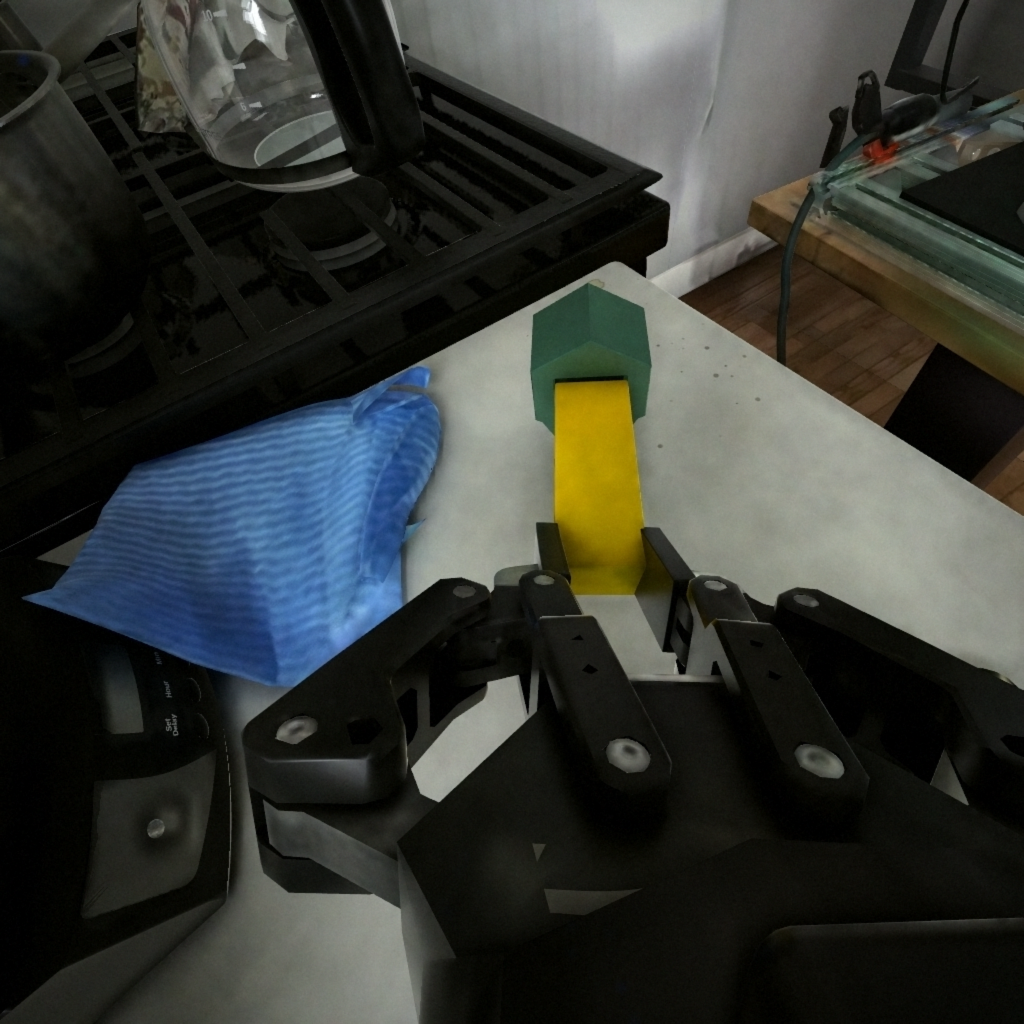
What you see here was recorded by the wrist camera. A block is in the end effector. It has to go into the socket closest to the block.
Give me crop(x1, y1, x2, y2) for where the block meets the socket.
crop(370, 310, 750, 690)
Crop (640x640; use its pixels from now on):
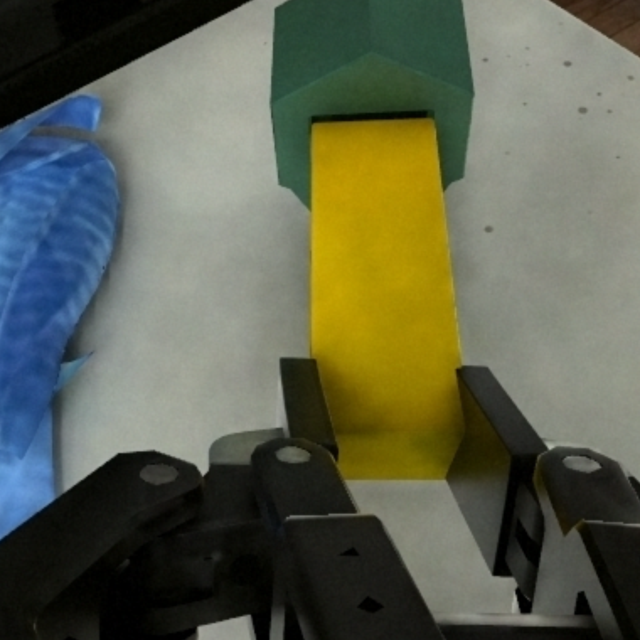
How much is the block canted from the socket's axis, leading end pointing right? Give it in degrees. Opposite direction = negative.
-0.4
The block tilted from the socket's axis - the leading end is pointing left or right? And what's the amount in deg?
0.4° left
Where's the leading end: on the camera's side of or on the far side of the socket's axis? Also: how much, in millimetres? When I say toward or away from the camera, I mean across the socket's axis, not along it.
0.3 mm to the camera's side
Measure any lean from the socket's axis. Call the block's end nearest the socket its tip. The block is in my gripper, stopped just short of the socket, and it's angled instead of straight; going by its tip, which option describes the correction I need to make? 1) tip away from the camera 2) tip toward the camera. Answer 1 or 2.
2
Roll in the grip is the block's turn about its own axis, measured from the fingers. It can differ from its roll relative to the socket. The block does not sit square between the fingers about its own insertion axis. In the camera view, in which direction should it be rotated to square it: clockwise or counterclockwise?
Clockwise
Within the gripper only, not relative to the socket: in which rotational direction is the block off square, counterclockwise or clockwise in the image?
Counterclockwise
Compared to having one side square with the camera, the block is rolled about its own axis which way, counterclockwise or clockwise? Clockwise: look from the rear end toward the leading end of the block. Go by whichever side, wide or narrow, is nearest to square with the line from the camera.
clockwise
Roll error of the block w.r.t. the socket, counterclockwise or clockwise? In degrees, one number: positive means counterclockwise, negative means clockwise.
-0.8
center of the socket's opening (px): x=370, y=143
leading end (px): x=371, y=149
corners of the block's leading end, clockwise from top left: x=311, y=120, x=434, y=115, x=428, y=175, x=314, y=179
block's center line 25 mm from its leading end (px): x=375, y=226
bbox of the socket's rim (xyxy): [307, 109, 434, 175]
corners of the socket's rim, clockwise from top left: x=307, y=115, x=434, y=109, x=429, y=170, x=311, y=175
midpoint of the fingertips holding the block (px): x=378, y=411
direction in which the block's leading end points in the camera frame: [0.05, -0.80, 0.60]
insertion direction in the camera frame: [0.05, -0.83, 0.56]
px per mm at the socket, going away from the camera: 3.1
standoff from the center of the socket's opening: 2.0 mm
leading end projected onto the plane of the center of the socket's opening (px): x=371, y=142
